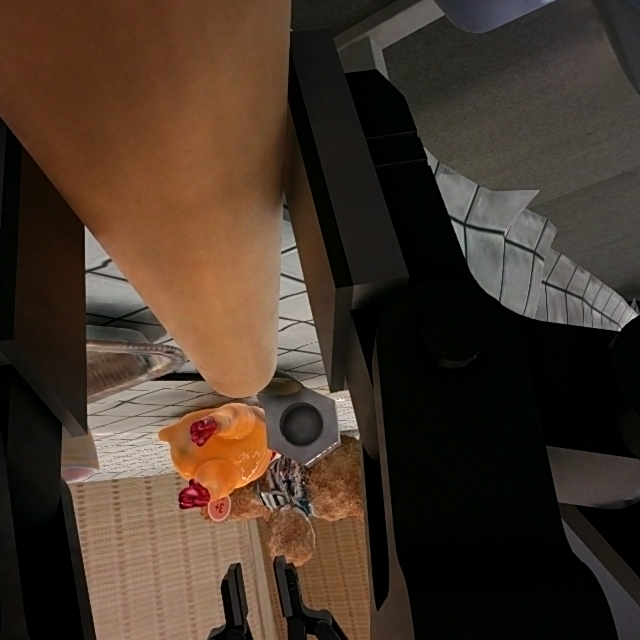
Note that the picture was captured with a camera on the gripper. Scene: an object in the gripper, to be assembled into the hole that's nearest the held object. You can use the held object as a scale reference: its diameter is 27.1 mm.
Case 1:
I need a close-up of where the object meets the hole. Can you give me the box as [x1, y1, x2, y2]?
[90, 250, 360, 520]
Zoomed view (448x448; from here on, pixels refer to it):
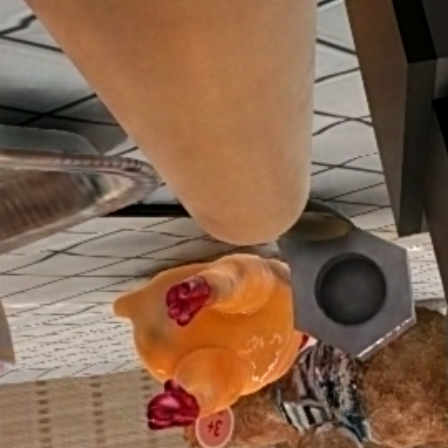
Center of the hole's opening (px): (350, 288)
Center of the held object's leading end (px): (246, 182)
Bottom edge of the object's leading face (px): (245, 246)
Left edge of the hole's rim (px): (314, 289)
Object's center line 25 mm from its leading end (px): (240, 163)
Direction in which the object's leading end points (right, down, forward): [-0.07, 0.21, 0.98]
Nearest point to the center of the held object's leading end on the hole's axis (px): (245, 183)
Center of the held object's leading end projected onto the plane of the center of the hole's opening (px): (351, 288)
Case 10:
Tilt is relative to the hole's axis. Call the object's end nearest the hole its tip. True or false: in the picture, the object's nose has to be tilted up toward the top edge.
False
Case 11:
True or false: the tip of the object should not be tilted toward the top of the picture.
True
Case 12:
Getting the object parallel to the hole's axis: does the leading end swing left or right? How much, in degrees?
8° right
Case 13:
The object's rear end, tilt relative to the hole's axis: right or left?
Right
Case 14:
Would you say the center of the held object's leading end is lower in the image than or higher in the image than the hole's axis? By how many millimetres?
0.2 mm higher
